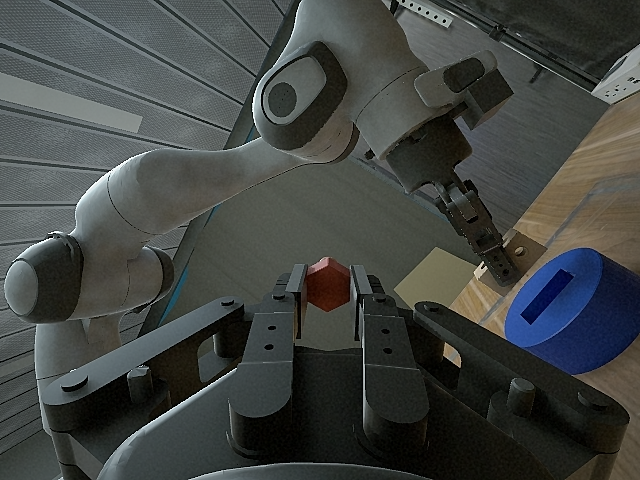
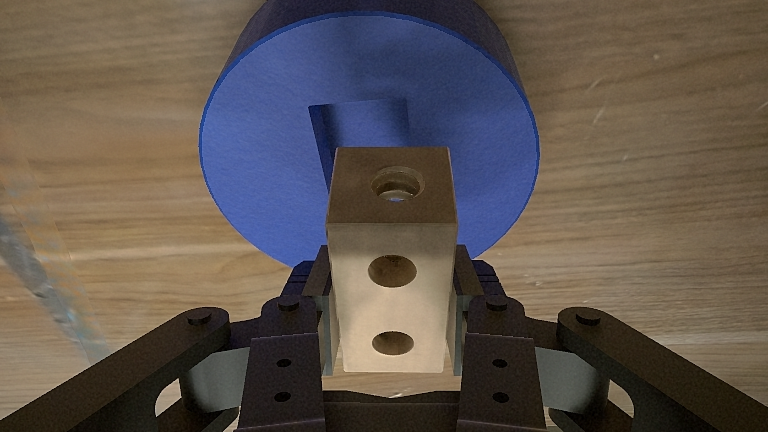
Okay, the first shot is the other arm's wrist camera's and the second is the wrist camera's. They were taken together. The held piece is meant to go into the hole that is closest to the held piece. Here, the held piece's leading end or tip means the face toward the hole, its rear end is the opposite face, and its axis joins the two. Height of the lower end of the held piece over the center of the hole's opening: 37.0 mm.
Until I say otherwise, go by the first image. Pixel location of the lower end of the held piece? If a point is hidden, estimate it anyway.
[521, 270]
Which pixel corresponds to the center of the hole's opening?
[546, 296]
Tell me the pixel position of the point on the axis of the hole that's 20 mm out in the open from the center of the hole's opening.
[527, 284]
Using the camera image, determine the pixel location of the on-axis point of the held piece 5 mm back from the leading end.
[516, 267]
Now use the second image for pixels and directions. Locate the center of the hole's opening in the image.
[369, 178]
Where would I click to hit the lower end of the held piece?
[393, 229]
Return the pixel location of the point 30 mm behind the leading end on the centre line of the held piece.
[392, 310]
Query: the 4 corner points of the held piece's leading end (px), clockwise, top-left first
[336, 145], [449, 145], [437, 293], [350, 293]
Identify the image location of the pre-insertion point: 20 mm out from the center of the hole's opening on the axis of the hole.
[366, 215]
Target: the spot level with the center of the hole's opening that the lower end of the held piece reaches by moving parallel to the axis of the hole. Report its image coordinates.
[393, 155]
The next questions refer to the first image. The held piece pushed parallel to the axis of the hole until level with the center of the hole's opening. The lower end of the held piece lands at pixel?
[556, 291]
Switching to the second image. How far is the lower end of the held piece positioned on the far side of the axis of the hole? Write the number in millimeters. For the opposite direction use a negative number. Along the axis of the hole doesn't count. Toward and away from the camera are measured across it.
-10.4
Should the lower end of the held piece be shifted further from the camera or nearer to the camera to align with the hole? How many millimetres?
further, 10.4 mm
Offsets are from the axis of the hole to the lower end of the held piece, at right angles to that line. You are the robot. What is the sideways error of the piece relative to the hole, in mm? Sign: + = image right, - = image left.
+8.5 mm
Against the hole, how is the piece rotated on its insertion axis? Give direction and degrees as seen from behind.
Clockwise 5°
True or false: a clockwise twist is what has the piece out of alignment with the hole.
True
